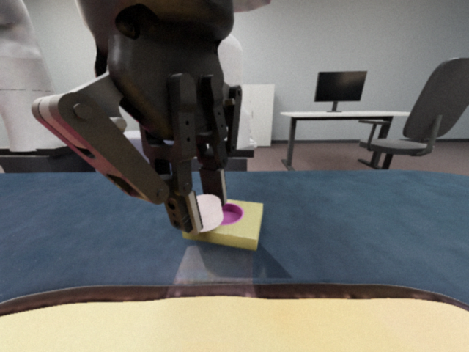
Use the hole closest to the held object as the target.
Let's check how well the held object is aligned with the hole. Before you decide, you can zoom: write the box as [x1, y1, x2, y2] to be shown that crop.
[140, 180, 260, 300]
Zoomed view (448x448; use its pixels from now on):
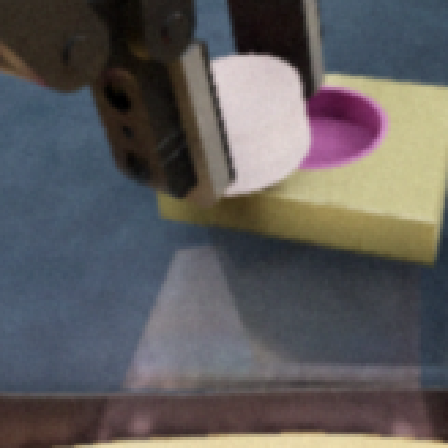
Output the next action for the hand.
Tilt the held object's upper end 5.3° to the right and 3.1° away from the viewer, pivoting on its bottom. Shift the held object 18 mm to the right and 12 mm away from the viewer. Then push it straight in.
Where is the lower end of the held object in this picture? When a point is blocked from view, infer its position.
x=244, y=146
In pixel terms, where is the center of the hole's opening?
x=316, y=123
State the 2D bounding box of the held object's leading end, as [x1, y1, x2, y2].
[178, 106, 310, 195]
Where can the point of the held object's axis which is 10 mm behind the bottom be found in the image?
x=237, y=113
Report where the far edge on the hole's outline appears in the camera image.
x=311, y=89
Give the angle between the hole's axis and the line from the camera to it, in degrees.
55.7
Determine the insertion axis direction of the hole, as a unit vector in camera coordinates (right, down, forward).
[0.01, 0.93, 0.38]
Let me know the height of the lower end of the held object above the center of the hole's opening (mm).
3
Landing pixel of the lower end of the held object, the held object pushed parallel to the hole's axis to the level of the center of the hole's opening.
x=245, y=157
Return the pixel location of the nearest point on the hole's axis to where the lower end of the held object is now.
x=316, y=113
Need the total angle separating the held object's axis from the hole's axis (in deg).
6.1
